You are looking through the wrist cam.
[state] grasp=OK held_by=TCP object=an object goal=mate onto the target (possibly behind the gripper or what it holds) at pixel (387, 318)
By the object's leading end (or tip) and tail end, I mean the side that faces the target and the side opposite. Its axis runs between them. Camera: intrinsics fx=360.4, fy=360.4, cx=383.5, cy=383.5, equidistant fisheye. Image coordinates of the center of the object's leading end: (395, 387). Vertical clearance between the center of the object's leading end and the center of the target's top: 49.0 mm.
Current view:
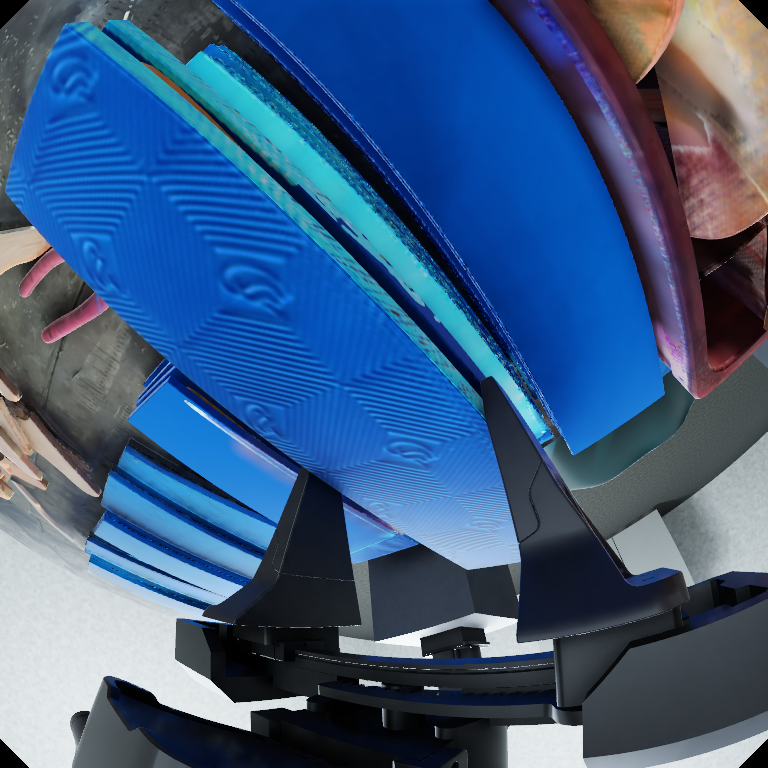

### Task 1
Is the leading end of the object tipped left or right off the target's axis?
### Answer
right
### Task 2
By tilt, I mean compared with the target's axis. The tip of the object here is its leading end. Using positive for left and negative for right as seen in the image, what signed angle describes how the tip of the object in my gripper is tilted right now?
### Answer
-13°
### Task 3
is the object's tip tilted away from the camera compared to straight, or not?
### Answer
no
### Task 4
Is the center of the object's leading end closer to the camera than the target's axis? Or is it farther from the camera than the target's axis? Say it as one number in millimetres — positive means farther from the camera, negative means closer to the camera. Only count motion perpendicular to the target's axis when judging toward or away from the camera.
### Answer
+1.1
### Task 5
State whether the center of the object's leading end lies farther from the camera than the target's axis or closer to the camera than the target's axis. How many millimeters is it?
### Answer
farther, 1.1 mm
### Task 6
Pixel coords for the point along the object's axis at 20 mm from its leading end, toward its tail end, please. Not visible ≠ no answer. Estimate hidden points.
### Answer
(390, 434)
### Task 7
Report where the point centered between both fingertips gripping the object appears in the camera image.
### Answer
(392, 425)
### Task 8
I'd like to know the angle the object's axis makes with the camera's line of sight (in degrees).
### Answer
47°
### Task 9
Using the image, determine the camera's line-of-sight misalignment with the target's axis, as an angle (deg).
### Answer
28°
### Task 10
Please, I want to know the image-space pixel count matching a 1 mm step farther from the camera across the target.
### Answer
1.9
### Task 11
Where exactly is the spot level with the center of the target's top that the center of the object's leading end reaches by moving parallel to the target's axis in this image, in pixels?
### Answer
(383, 321)
